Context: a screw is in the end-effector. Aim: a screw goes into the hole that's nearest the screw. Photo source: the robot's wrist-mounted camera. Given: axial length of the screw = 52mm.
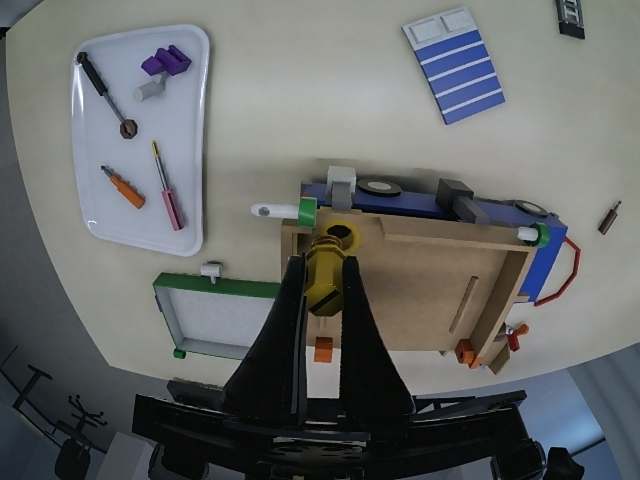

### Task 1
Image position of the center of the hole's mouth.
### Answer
[338, 239]

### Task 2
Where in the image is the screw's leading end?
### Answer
[327, 244]

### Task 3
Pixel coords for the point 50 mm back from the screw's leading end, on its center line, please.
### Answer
[324, 298]

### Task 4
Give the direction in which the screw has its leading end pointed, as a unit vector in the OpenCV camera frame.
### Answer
[0.05, -0.47, 0.88]

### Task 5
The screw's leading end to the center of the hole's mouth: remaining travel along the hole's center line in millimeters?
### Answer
14.6 mm

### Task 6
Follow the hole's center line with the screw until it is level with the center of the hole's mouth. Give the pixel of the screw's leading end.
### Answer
[327, 233]

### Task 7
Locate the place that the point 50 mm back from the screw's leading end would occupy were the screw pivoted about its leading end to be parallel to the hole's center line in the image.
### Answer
[323, 298]

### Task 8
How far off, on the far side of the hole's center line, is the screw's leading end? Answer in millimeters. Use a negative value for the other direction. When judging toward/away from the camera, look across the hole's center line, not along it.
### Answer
-3.9

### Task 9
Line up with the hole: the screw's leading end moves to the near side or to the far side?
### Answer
far side

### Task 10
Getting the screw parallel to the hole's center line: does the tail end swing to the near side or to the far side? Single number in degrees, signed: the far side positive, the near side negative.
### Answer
0

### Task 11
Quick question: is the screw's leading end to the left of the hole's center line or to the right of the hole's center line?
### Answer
left

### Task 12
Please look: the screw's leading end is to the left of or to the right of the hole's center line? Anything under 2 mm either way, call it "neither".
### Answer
left
